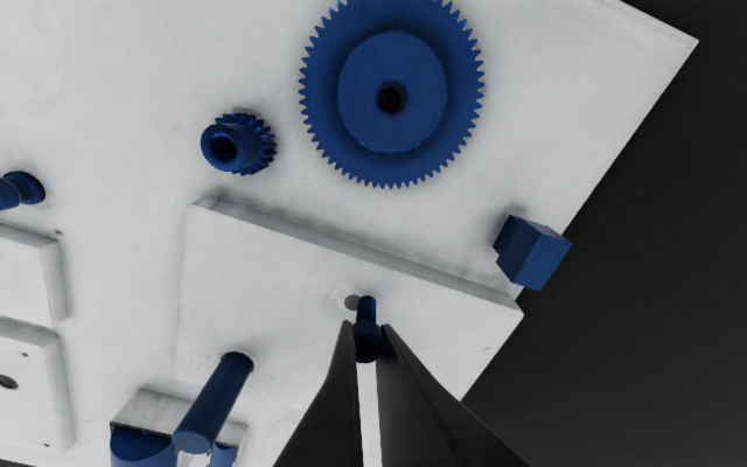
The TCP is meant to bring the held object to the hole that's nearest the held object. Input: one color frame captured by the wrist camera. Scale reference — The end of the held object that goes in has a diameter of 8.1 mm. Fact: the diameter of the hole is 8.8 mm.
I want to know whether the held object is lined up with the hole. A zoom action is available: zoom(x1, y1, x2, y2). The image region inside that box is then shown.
zoom(300, 280, 420, 400)
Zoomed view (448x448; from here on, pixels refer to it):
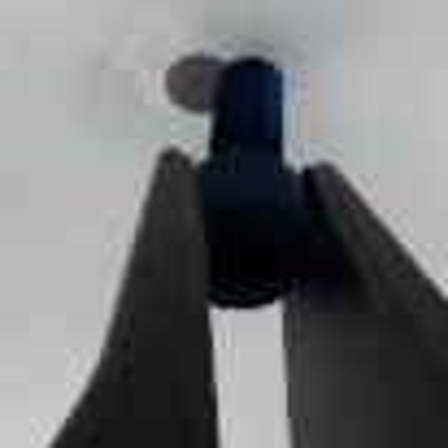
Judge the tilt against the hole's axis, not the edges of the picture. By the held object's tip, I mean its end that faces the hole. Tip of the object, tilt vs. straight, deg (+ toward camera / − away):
-5°
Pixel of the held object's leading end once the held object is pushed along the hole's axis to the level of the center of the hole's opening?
(251, 74)
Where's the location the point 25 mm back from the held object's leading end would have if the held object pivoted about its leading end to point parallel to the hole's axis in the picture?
(237, 250)
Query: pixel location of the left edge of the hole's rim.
(164, 81)
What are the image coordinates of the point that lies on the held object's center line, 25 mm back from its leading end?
(241, 233)
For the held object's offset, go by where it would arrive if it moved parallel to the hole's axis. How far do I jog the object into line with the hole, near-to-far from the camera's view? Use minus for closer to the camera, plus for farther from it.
+2.3 mm
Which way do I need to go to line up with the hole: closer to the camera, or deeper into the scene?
Deeper into the scene.
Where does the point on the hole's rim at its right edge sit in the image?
(238, 89)
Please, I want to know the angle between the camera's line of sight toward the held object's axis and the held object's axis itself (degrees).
34°
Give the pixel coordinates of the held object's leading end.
(250, 83)
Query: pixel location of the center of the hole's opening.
(201, 85)
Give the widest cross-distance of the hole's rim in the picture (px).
74 px
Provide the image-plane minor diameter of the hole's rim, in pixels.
59 px
